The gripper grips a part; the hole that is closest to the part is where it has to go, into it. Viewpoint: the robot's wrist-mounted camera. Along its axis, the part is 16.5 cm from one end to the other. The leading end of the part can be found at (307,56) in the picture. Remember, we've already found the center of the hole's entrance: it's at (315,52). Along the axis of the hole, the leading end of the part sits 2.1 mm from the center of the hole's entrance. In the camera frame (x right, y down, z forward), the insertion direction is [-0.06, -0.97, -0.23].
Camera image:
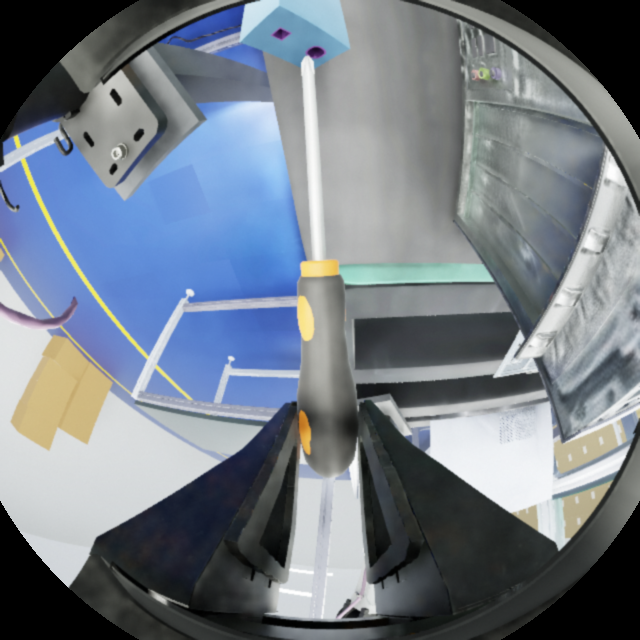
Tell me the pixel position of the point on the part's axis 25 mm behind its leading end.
(310,104)
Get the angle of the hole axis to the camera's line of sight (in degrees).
42.8
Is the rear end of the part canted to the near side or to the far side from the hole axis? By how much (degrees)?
1.0° to the far side
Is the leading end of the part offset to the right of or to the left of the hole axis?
Left
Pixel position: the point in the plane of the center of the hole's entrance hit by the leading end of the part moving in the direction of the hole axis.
(306,53)
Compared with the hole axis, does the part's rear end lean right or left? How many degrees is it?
0.5° left
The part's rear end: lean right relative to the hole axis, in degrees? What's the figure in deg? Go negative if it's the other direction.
-0.5
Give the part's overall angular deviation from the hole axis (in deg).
1.1
